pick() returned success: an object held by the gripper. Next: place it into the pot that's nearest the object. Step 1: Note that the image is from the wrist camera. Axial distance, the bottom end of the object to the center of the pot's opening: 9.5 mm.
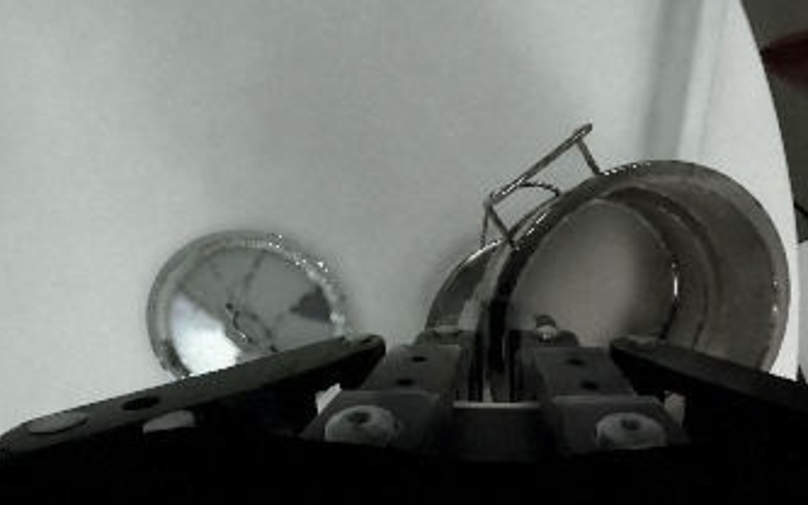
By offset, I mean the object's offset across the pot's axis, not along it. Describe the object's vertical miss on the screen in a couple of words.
Too far up
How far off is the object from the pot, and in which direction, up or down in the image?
21.6 mm up
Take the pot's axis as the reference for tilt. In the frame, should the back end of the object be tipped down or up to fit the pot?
up
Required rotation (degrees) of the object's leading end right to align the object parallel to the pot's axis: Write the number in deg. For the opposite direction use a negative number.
5
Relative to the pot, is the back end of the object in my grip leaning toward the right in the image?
Yes
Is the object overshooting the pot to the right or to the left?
right
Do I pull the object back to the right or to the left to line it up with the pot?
left
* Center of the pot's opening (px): (539, 348)
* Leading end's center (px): (581, 301)
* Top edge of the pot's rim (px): (543, 238)
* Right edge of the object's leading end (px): (674, 296)
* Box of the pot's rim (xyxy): [431, 241, 642, 447]
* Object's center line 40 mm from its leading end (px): (633, 333)
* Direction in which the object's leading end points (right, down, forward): [-0.20, -0.30, 0.93]
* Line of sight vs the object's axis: 28 deg
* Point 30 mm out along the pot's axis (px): (560, 372)
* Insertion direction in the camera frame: [-0.12, -0.25, 0.96]
